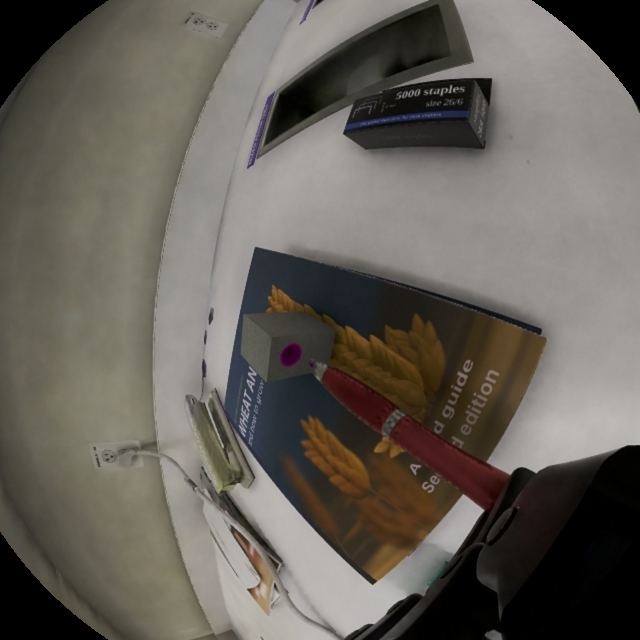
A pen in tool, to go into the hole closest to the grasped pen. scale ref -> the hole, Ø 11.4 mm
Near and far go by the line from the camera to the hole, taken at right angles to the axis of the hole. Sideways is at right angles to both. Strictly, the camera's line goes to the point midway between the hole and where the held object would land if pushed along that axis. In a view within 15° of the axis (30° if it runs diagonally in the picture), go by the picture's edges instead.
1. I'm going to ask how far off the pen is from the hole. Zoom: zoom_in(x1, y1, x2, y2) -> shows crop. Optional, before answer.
zoom_in(270, 310, 370, 410)
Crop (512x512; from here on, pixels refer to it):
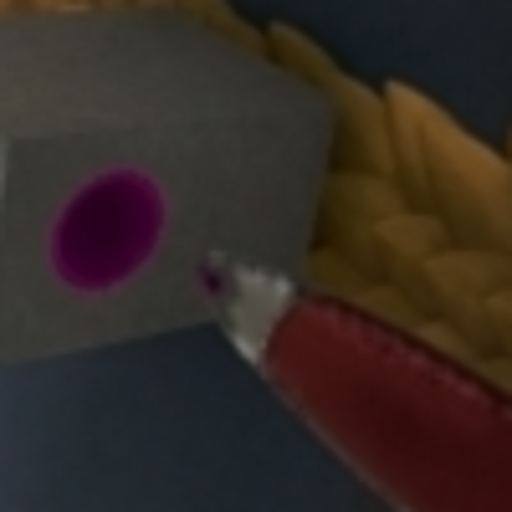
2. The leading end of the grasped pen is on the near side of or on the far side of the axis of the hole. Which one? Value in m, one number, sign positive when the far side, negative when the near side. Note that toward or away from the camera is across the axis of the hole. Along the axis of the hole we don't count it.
0.0008
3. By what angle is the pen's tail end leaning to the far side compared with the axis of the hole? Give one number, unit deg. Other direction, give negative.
-3.6
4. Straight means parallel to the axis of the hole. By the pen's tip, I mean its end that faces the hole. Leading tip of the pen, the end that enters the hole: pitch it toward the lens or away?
Toward the lens
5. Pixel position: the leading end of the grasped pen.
(210, 268)
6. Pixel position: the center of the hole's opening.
(108, 231)
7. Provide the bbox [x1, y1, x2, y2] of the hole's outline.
[60, 180, 154, 280]
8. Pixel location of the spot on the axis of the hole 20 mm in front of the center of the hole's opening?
(226, 325)
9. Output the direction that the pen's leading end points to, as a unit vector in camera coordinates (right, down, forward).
[-0.58, -0.31, 0.75]
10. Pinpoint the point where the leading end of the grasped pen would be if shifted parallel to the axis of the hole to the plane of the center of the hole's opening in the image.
(133, 209)
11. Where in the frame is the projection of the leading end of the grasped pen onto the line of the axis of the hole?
(184, 292)
